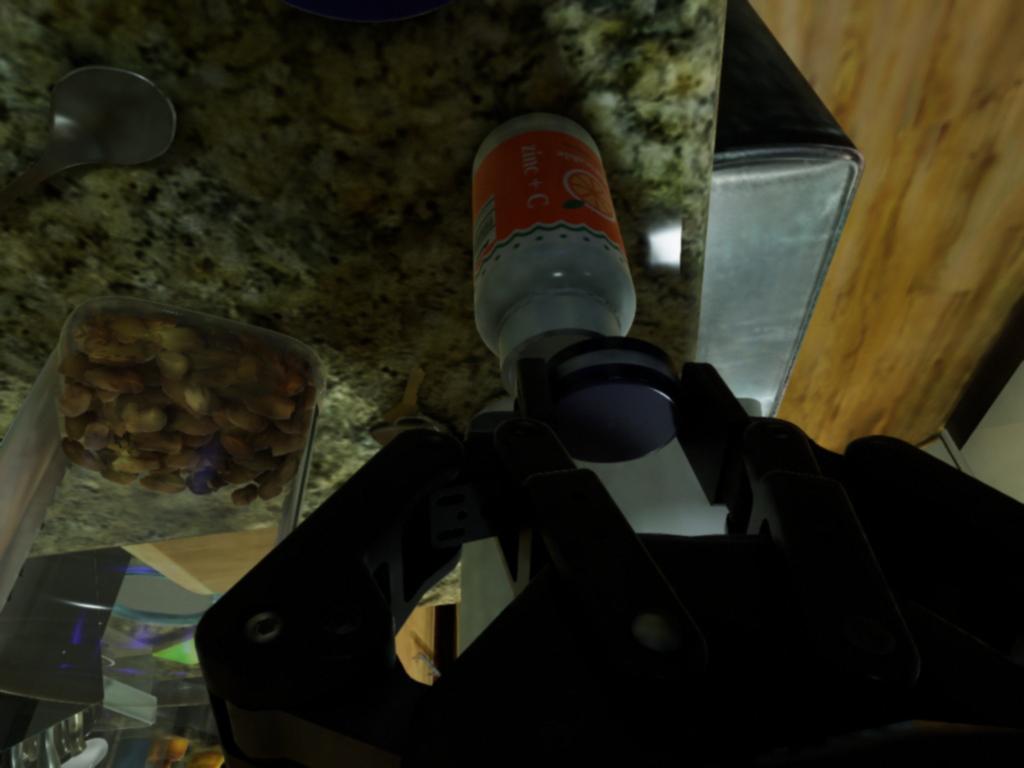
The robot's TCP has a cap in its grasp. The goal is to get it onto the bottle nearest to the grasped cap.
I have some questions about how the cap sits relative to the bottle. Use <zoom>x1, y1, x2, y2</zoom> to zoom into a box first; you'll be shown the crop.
<zoom>430, 200, 770, 540</zoom>
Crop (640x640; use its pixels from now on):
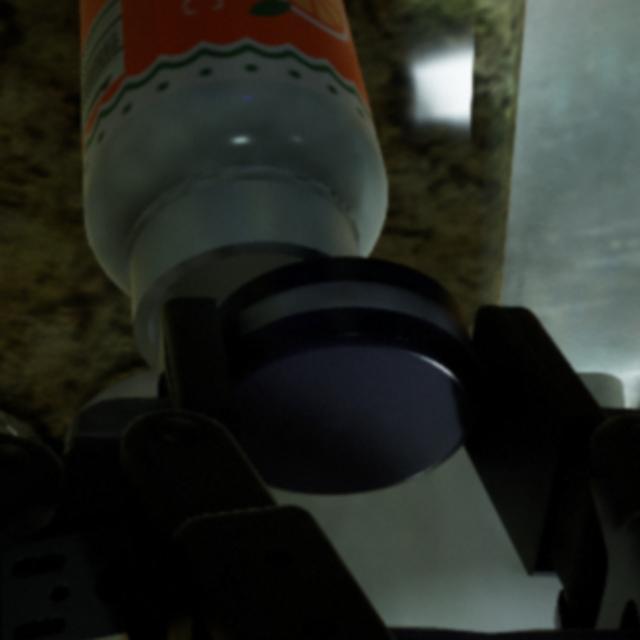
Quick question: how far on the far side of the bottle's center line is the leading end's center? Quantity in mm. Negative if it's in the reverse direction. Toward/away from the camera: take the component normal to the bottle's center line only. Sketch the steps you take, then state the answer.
Leading end at [332, 346], bottle at [250, 324]
Gap along the axis ≈ 4.9 mm
Pushed straight on, it lands at [327, 321]
Its miss has a component of 9.5 px away from the camera
Scale that way ≈ 4.21 px/mm
Offset = 9.5 / 4.21 = 2.3 mm
So: +2.3
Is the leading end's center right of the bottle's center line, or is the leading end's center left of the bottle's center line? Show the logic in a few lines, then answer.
Leading end at [332, 346], bottle at [250, 324]
Gap along the axis ≈ 4.9 mm
Pushed straight on, it lands at [327, 321]
Its miss has a component of 76.3 px right
Scale that way ≈ 6.6 px/mm
Offset = 76.3 / 6.6 = 11.6 mm
So: right
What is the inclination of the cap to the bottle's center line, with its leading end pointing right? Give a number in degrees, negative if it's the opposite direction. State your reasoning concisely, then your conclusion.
Leading end at [332, 346]
10 mm back along its center line: [337, 399]
If it were straight, that would be at [342, 399]
The difference has a component of 4.3 px left
At about 6.98 px/mm, that's 4.3 / 6.98 = 0.6 mm
Its rear end leans asin(0.6 / 10) = 3° that way, so its leading end points right
So: +3
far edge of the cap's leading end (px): [341, 423]
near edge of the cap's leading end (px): [321, 255]
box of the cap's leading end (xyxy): [199, 253, 466, 424]
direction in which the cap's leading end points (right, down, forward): [0.01, -0.77, 0.64]
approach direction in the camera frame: [-0.05, -0.77, 0.64]
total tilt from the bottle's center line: 4°
